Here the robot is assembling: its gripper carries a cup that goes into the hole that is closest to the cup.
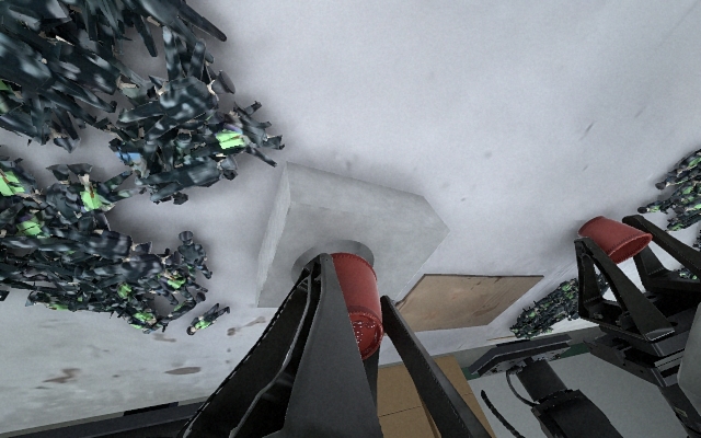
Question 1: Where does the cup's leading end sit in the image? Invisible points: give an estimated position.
[337, 288]

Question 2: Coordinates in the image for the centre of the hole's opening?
[334, 269]

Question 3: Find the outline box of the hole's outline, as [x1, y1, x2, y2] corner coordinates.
[291, 239, 373, 294]

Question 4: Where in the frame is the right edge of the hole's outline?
[374, 259]

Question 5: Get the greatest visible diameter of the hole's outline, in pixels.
85 px

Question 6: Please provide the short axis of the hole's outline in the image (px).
52 px

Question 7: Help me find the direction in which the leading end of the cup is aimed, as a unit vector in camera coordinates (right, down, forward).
[-0.21, -0.34, 0.92]

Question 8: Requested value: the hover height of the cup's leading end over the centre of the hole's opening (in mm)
10.5 mm

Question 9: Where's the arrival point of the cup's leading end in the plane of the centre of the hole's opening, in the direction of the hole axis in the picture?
[333, 270]

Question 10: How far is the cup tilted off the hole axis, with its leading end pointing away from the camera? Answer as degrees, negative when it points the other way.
+20

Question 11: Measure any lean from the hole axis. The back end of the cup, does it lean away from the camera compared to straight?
No

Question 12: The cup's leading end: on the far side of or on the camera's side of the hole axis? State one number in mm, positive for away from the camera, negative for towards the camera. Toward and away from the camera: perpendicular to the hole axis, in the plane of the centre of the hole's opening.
+0.7

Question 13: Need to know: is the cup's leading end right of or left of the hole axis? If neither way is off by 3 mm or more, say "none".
none
